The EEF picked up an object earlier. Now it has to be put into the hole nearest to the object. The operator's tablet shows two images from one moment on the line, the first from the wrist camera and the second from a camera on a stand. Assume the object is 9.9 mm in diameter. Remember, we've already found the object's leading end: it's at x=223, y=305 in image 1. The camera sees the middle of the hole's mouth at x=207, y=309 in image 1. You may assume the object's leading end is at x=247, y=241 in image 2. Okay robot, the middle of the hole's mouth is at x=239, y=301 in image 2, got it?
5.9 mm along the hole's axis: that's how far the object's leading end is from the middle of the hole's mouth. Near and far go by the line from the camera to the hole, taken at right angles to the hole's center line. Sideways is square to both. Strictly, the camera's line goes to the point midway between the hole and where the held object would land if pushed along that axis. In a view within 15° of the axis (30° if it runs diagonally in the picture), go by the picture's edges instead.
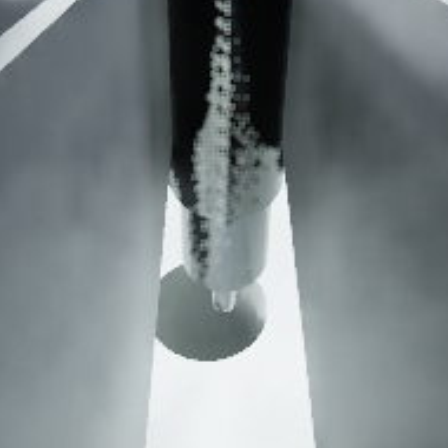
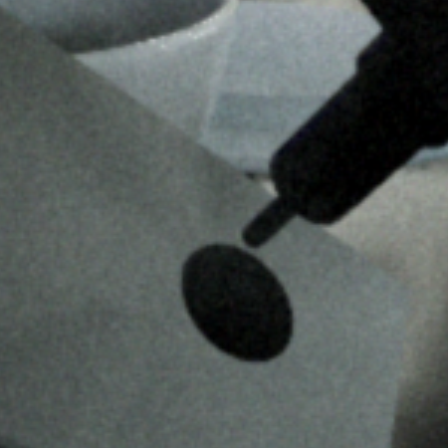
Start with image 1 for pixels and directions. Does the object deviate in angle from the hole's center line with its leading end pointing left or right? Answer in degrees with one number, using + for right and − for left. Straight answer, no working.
-0.9
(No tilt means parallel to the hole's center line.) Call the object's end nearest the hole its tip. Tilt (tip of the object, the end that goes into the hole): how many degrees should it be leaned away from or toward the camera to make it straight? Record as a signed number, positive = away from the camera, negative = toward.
-1.6°
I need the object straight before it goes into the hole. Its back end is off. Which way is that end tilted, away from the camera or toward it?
Toward the camera.
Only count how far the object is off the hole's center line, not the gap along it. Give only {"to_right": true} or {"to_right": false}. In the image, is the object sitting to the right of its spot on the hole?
{"to_right": true}
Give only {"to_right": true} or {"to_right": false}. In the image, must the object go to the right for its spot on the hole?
{"to_right": false}
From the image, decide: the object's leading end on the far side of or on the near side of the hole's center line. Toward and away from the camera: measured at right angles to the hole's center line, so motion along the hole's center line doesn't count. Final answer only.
Near side
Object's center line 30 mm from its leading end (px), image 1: x=228, y=114
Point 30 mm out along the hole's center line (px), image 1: x=202, y=121
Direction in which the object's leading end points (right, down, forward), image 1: [-0.03, 0.54, 0.84]
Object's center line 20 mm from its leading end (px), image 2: x=387, y=111
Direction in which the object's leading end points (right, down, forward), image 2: [-0.64, 0.52, 0.57]
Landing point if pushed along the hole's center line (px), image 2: x=211, y=273
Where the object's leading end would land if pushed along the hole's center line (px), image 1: x=224, y=336
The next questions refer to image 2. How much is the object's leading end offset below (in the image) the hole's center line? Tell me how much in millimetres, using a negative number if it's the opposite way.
-3.7
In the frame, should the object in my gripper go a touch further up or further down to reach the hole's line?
down
